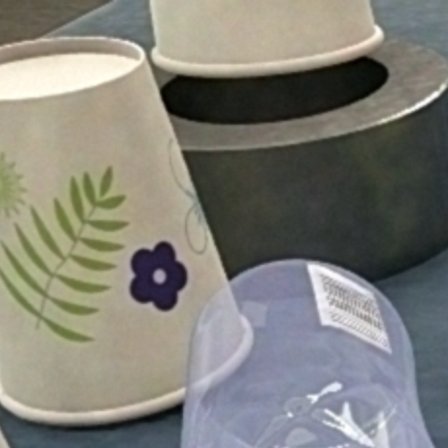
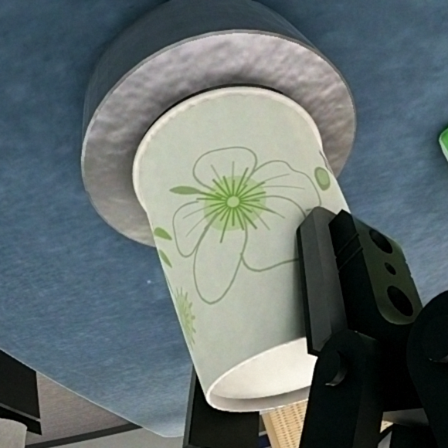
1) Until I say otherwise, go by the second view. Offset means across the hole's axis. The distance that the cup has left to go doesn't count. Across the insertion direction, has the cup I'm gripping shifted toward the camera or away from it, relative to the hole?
It has shifted toward the camera.
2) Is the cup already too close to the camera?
Yes
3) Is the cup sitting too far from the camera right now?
No
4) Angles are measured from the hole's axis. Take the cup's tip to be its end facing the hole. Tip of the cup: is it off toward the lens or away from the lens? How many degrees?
Away from the lens, 4.0°
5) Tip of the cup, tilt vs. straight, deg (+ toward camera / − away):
-4.0°
